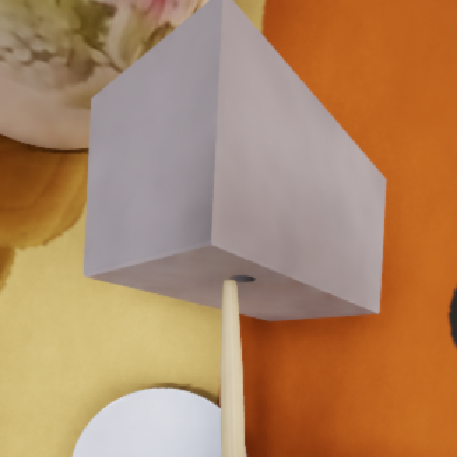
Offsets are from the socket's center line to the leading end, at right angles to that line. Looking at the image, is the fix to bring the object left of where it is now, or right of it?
The fix is to bring it right.

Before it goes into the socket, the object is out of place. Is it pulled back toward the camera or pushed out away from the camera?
Pulled back

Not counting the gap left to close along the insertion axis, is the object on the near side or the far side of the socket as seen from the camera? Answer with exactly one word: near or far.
near

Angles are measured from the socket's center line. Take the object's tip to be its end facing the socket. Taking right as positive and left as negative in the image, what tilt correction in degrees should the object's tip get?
4°

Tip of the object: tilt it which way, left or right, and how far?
4° to the right

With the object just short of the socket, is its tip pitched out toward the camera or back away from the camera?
Out toward the camera
